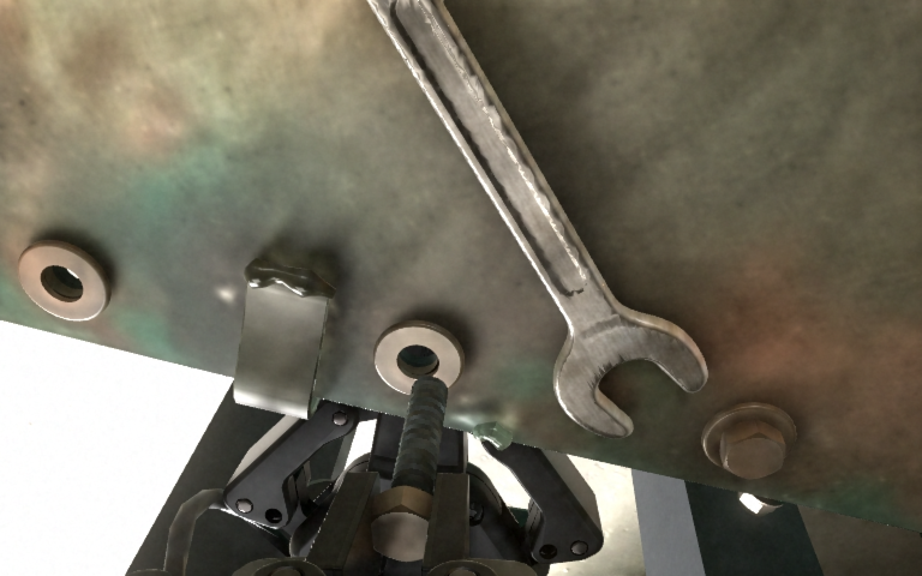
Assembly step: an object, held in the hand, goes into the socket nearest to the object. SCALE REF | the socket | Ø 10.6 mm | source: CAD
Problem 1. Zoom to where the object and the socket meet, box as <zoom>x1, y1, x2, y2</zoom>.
<zoom>320, 300, 530, 510</zoom>
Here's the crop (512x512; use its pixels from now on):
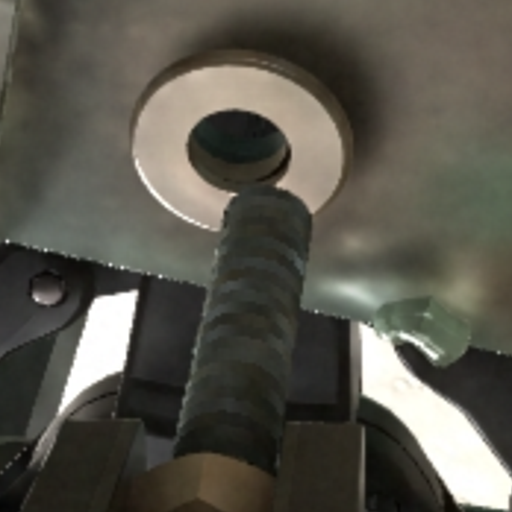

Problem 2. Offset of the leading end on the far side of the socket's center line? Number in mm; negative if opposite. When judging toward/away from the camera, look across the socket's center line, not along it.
0
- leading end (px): [269, 216]
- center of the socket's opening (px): [239, 151]
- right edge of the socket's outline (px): [291, 162]
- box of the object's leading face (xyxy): [224, 180, 313, 250]
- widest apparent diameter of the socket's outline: 106 px
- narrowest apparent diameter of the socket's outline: 83 px
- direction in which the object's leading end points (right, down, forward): [0.08, -0.52, 0.85]
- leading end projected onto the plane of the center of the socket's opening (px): [279, 162]
